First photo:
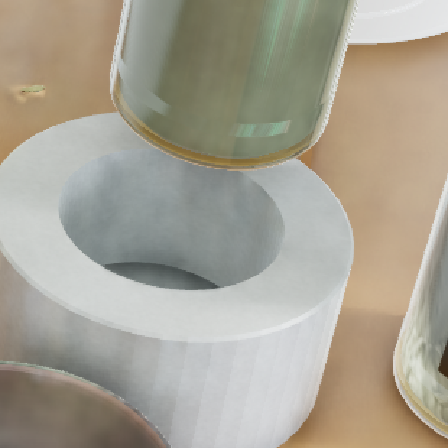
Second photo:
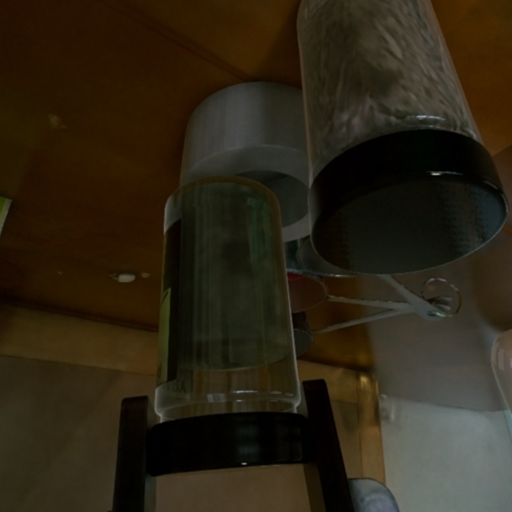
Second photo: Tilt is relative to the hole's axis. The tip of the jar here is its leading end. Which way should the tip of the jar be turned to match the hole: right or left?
Right

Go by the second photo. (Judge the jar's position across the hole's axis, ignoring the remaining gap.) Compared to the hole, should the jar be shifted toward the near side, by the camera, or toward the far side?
Toward the far side, 15 mm.

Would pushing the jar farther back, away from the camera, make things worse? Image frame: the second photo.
No

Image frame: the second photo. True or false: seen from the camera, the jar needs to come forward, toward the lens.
False

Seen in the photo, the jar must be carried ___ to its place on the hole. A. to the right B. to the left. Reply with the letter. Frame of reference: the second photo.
A

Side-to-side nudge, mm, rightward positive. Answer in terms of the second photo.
16 mm
